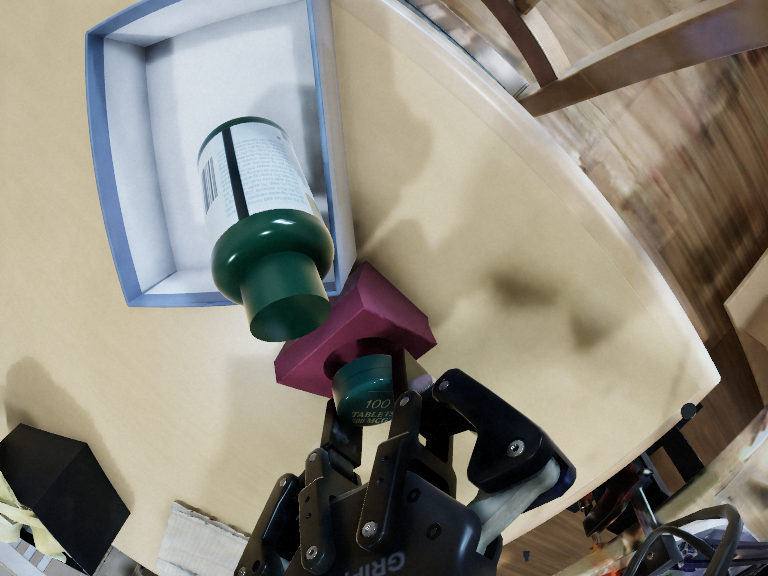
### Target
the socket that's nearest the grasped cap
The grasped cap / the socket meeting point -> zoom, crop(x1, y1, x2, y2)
crop(280, 290, 410, 420)
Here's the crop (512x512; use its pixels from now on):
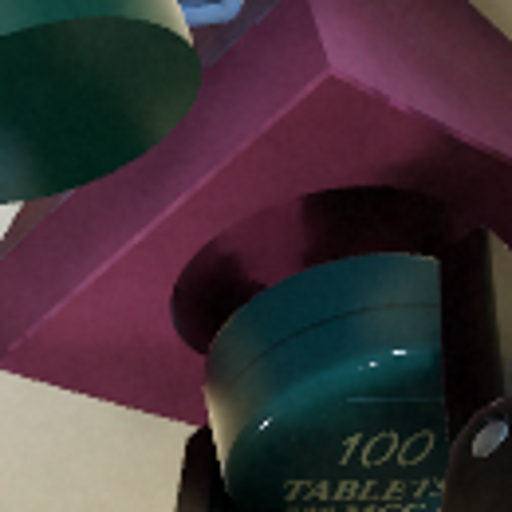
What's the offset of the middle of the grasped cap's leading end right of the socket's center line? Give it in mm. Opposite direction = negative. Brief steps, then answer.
Leading end at (348, 350), socket at (322, 285)
Gap along the axis ≈ 11.2 mm
Pushed straight in, it lands at (327, 282)
Its miss has a component of 5.2 px right
Scale that way ≈ 7.34 px/mm
Offset = 5.2 / 7.34 = 0.7 mm
=> +0.7
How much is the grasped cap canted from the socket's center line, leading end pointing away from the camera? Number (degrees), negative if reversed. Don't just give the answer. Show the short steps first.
Leading end at (348, 350)
10 mm back along its center line: (367, 410)
If it were straight, that would be at (367, 413)
The difference has a component of 3.2 px toward the camera
At about 3.66 px/mm, that's 3.2 / 3.66 = 0.9 mm
Its rear end leans asin(0.9 / 10) = 5° that way, so its leading end points away from the camera
=> +5
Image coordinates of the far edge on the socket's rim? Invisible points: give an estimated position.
(345, 359)
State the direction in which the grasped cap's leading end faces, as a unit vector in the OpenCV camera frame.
[-0.28, -0.62, 0.74]
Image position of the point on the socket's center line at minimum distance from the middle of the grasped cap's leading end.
(343, 352)
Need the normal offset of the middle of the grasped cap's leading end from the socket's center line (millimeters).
0.8 mm
